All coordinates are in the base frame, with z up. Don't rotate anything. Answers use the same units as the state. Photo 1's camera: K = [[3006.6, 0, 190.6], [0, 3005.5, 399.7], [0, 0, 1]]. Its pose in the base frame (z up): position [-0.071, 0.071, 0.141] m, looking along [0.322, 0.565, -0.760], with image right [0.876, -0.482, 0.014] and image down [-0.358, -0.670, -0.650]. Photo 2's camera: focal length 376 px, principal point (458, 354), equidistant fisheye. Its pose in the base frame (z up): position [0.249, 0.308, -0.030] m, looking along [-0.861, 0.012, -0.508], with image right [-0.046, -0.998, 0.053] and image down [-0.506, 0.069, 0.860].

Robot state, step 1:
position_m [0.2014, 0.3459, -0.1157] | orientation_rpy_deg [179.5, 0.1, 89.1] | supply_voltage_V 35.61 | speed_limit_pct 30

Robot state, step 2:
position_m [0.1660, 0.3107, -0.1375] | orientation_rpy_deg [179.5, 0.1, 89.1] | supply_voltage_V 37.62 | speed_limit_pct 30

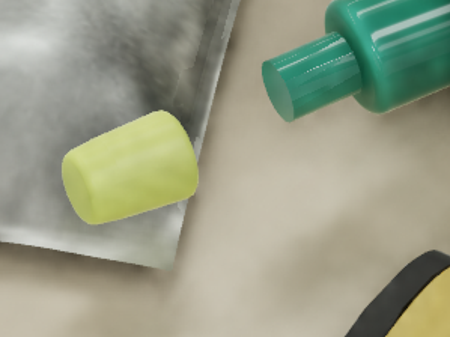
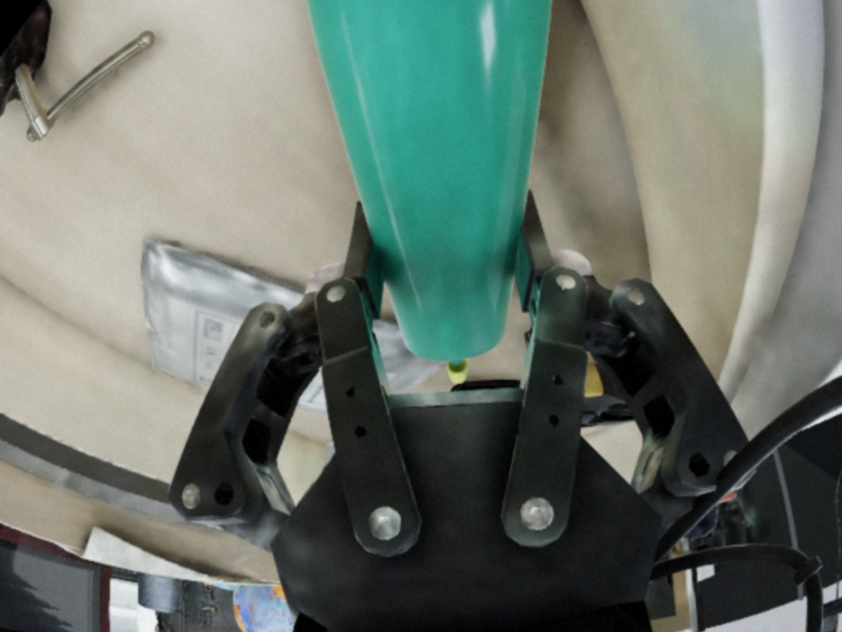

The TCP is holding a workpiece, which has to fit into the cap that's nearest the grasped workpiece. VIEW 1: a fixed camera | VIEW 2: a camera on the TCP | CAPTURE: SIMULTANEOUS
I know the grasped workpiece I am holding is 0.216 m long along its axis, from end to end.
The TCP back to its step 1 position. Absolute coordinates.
[0.2014, 0.3459, -0.1157]
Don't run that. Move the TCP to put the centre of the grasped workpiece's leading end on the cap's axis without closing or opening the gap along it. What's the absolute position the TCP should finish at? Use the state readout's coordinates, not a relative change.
[0.1659, 0.3104, -0.1416]
